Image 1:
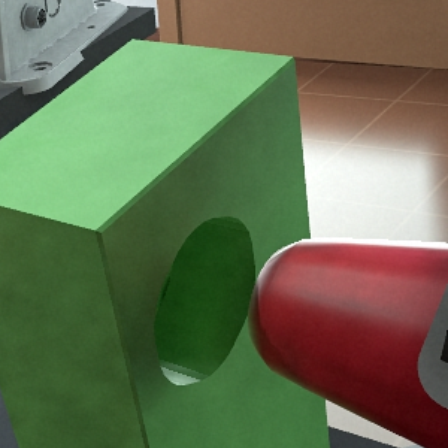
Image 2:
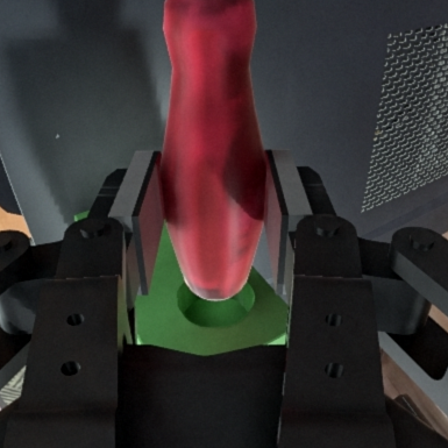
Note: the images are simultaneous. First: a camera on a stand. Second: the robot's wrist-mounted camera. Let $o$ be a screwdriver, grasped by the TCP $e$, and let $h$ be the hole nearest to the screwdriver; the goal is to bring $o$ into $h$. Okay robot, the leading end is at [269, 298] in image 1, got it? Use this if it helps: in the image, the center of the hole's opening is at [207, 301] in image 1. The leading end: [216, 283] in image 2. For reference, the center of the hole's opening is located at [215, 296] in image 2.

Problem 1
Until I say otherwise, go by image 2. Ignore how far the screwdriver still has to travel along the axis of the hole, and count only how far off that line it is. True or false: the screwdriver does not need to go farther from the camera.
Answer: False
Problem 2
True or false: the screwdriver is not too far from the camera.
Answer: True
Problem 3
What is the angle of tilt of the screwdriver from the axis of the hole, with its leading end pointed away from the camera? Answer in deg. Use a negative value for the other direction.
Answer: +1.1
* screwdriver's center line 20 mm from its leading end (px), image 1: [396, 331]
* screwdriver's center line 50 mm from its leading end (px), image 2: [213, 163]
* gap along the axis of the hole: 11 mm
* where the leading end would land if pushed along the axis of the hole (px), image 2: [216, 303]
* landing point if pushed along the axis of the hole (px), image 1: [208, 282]
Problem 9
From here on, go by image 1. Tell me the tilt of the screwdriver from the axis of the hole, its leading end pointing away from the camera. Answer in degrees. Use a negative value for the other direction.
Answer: +0.3
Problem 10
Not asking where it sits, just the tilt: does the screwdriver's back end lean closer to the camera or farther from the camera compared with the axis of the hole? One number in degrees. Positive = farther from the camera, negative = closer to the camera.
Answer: -0.3
